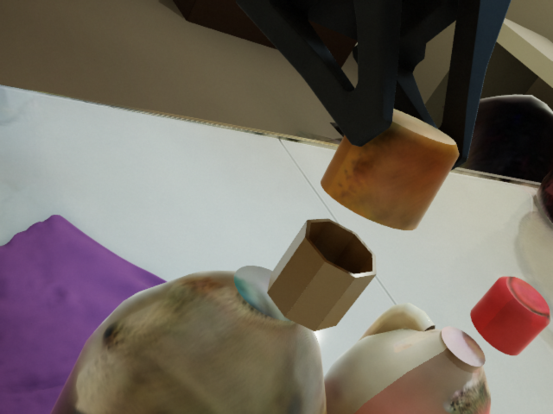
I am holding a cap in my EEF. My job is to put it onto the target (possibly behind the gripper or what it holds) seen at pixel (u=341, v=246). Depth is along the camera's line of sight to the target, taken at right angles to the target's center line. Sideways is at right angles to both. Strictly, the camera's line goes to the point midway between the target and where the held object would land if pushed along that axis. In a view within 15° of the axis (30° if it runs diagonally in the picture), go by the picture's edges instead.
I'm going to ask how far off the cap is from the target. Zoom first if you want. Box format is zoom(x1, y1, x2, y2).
zoom(250, 50, 480, 280)
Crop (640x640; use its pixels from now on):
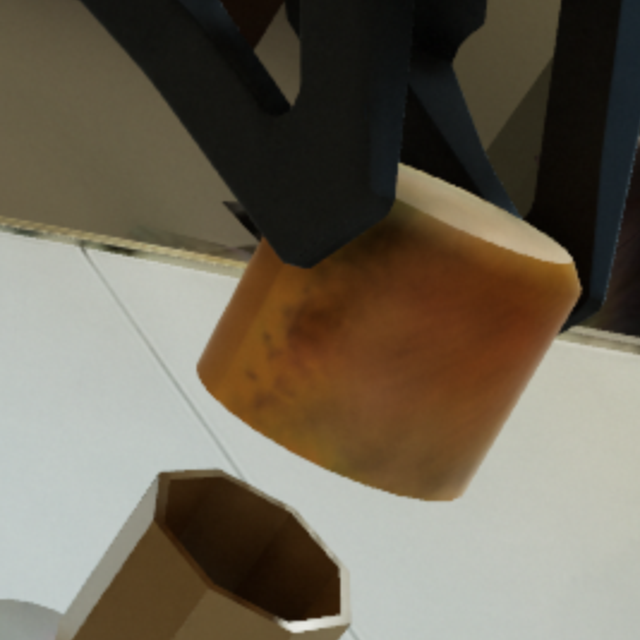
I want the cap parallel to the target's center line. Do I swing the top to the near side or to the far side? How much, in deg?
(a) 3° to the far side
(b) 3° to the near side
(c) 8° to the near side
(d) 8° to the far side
c
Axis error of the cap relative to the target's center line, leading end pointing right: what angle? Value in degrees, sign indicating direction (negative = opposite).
9
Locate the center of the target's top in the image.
(254, 546)
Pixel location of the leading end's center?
(331, 424)
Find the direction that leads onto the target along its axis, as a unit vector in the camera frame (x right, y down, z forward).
[-0.47, 0.74, 0.48]
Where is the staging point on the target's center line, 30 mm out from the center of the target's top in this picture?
(395, 352)
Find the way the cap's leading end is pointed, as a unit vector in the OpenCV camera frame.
[-0.38, 0.86, 0.33]
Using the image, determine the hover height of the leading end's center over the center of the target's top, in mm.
16.9 mm
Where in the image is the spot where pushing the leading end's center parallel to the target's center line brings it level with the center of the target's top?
(255, 530)
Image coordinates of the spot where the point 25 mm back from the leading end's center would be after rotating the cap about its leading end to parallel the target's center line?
(454, 253)
